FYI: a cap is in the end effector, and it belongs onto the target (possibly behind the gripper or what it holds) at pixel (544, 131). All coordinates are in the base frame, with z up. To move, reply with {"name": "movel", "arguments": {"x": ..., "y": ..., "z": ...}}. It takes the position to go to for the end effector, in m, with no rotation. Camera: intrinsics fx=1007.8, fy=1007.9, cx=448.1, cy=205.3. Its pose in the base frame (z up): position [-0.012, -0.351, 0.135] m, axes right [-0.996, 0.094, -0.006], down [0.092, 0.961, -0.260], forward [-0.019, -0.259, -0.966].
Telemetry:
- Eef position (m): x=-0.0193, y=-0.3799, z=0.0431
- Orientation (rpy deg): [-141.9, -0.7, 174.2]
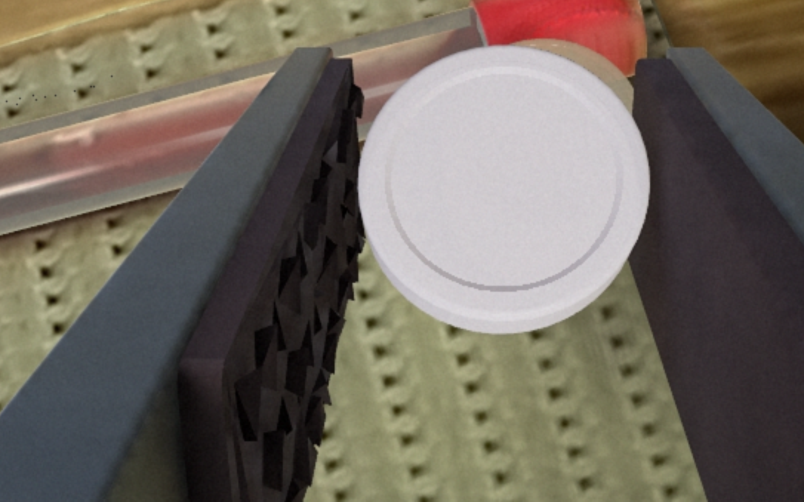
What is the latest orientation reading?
[-141.9, -0.7, 174.2]

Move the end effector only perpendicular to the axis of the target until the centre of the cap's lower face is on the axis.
{"name": "movel", "arguments": {"x": -0.0258, "y": -0.3910, "z": 0.0431}}

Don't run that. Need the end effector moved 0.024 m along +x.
{"name": "movel", "arguments": {"x": 0.0047, "y": -0.3799, "z": 0.0431}}
